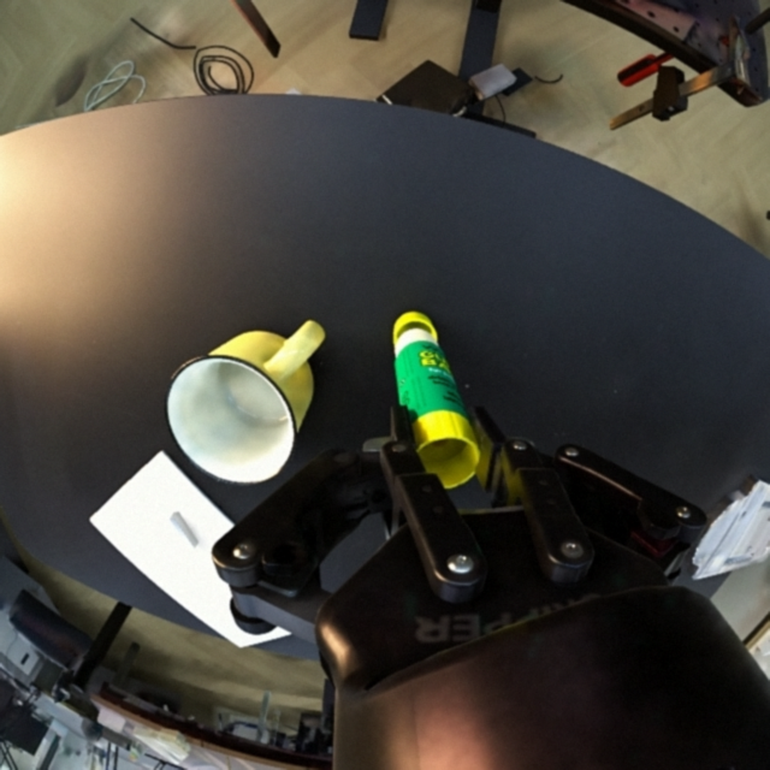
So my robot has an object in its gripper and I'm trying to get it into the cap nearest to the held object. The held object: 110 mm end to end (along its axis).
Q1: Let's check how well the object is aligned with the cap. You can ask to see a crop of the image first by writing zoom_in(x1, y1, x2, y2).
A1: zoom_in(320, 280, 490, 450)
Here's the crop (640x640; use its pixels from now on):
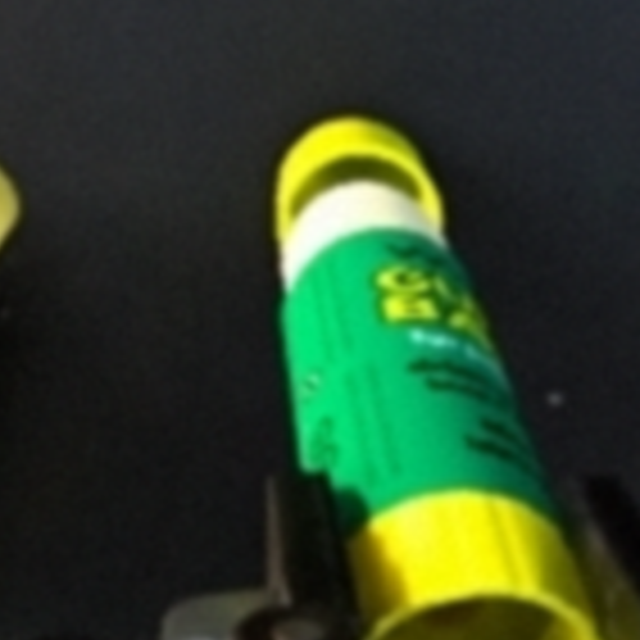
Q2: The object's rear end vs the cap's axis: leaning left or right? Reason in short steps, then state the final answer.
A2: Leading end at (361, 248)
50 mm back along its center line: (400, 401)
If it were straight, that would be at (379, 346)
The difference has a component of 23.5 px right
At about 7.2 px/mm, that's 23.5 / 7.2 = 3.3 mm
Its rear end leans asin(3.3 / 50) = 4° that way, so its leading end points left
Answer: right
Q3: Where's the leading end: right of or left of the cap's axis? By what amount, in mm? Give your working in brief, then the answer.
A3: Leading end at (361, 248), cap at (359, 225)
Gap along the axis ≈ 26.3 mm
Pushed straight in, it lands at (354, 211)
Its miss has a component of 5.8 px left
Scale that way ≈ 5.33 px/mm
Offset = 5.8 / 5.33 = 1.1 mm
Answer: left, 1.1 mm
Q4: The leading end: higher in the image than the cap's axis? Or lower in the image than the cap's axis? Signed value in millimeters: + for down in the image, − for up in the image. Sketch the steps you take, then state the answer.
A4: Leading end at (361, 248), cap at (359, 225)
Gap along the axis ≈ 26.3 mm
Pushed straight in, it lands at (354, 211)
Its miss has a component of 13.9 px up in the image
Scale that way ≈ 5.17 px/mm
Offset = 13.9 / 5.17 = 2.7 mm
Answer: -2.7
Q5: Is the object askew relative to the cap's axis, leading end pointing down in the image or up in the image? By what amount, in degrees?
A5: up, 10°
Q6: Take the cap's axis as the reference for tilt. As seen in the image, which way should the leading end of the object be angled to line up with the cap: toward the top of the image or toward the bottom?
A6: bottom
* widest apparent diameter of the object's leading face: 146 px
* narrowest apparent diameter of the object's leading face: 130 px
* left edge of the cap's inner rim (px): (285, 224)
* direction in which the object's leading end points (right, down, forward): [-0.04, -0.51, 0.86]
